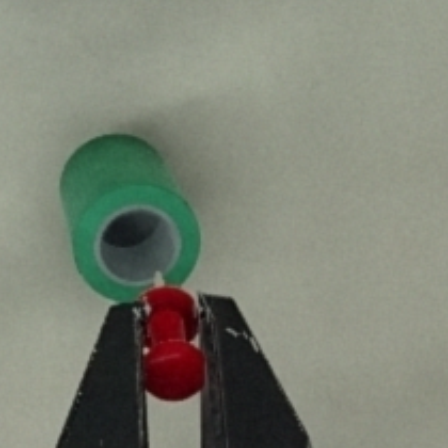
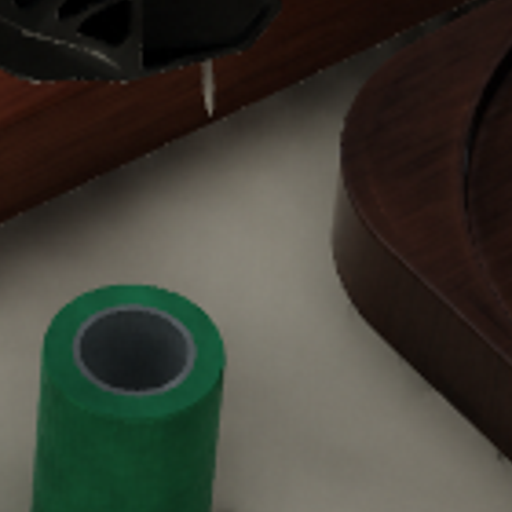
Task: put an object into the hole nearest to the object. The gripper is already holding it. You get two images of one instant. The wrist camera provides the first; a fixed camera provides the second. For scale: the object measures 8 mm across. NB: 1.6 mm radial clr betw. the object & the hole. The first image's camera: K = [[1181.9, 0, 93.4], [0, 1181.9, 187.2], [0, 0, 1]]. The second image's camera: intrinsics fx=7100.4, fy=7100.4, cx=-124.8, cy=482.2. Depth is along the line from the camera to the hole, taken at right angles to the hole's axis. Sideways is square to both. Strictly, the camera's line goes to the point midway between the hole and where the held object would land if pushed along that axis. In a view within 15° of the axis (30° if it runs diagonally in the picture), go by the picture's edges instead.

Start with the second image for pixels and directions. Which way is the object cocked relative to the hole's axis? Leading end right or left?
right

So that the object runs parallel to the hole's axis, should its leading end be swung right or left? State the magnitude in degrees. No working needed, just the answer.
left, 6°

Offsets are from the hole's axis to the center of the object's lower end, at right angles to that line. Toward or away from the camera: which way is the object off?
Away from the camera
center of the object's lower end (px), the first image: x=157, y=270
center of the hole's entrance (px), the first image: x=137, y=245
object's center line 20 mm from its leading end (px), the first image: x=171, y=356
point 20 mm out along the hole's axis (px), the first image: x=158, y=299
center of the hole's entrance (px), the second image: x=134, y=350
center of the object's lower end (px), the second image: x=210, y=115
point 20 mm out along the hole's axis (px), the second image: x=145, y=215
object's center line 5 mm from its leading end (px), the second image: x=208, y=79
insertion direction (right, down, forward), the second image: [-0.03, 0.66, 0.75]
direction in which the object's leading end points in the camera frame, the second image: [0.08, 0.67, 0.73]
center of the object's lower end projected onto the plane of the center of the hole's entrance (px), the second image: x=191, y=314
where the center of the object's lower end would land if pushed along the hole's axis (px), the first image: x=126, y=195
